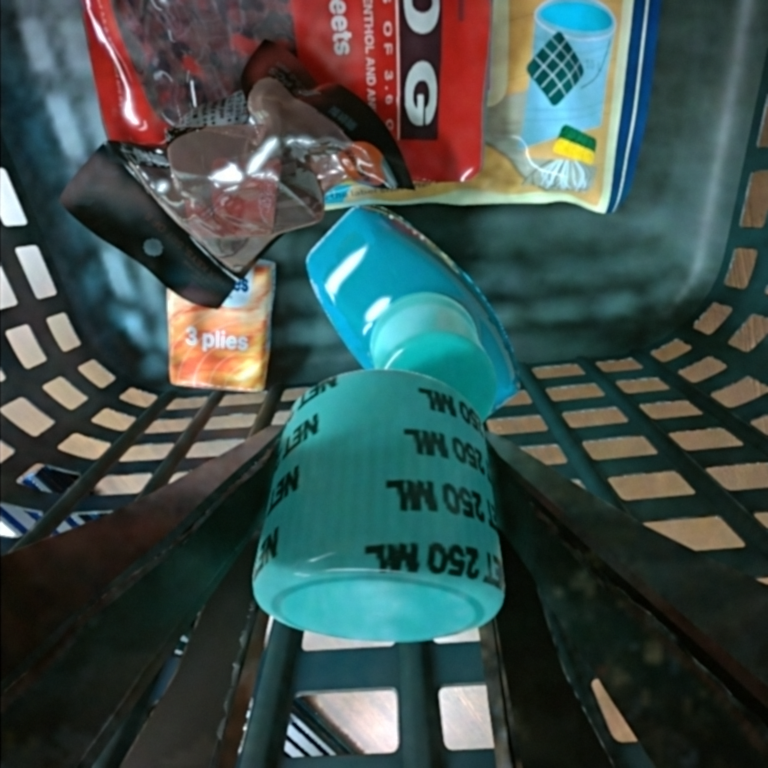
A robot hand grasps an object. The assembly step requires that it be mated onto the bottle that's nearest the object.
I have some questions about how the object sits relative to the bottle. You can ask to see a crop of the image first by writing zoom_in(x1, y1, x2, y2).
zoom_in(230, 240, 700, 710)
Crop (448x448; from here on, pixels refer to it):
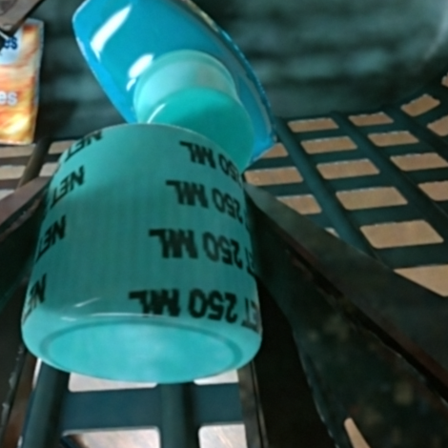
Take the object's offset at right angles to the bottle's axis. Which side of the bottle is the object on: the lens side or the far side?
the far side
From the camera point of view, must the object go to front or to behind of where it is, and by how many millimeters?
To front, 1.3 mm
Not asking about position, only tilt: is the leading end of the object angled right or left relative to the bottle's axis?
right
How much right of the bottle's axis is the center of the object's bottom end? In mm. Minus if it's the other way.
-10.3
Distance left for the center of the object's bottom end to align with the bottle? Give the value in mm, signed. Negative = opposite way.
-10.3
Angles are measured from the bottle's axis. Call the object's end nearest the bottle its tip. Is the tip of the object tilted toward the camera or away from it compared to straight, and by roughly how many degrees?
Toward the camera, 21°
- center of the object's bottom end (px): (146, 184)
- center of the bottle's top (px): (196, 146)
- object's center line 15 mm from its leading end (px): (144, 262)
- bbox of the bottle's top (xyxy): [137, 90, 255, 196]
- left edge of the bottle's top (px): (137, 153)
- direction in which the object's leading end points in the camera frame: [0.03, -0.71, 0.70]
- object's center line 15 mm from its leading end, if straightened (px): (146, 237)
